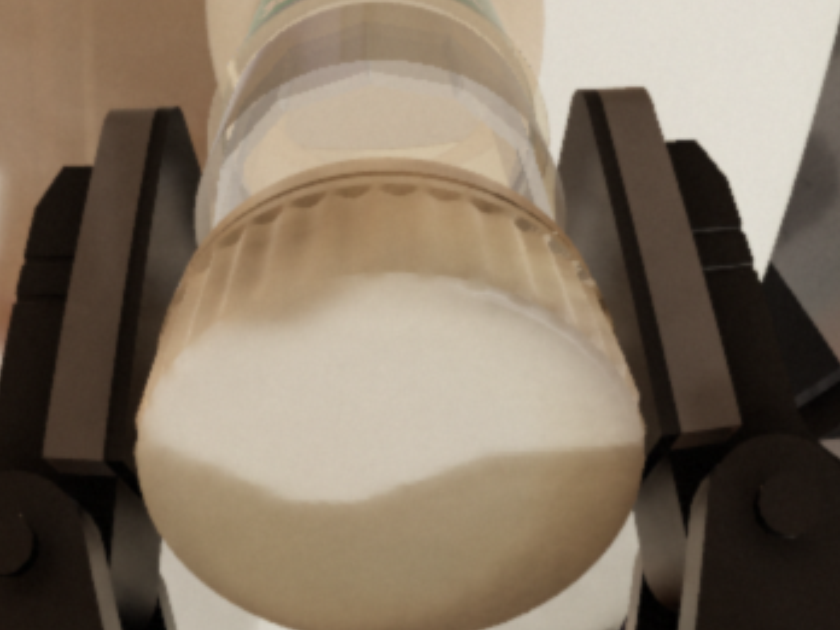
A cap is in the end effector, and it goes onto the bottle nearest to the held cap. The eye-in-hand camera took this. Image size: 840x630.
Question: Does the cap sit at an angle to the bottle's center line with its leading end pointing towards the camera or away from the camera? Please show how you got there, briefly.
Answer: If it were straight, the cap would be seen about 39° from end-on
It's seen about 34° from end-on
Its tail end leans 39 - 34 = 5° towards the camera, so its leading end points away from the camera
Answer: away

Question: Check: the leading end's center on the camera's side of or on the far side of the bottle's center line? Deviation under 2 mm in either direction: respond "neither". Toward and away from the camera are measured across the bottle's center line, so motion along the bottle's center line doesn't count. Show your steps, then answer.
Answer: Leading end at (388, 359), bottle at (381, 233)
Gap along the axis ≈ 13.4 mm
Pushed straight on, it lands at (384, 280)
Its miss has a component of 47.0 px away from the camera
Scale that way ≈ 8.02 px/mm
Offset = 47.0 / 8.02 = 5.9 mm
Answer: far side

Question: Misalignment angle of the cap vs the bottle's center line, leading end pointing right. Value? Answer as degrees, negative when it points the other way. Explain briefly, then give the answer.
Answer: Leading end at (388, 359)
10 mm back along its center line: (390, 425)
If it were straight, that would be at (391, 433)
The difference has a component of 0.8 px left
At about 11.86 px/mm, that's 0.8 / 11.86 = 0.1 mm
Its tail end leans asin(0.1 / 10) = 1° that way, so its leading end points right
Answer: 1
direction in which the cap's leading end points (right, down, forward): [-0.06, -0.33, 0.94]
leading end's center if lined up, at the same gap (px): (384, 309)
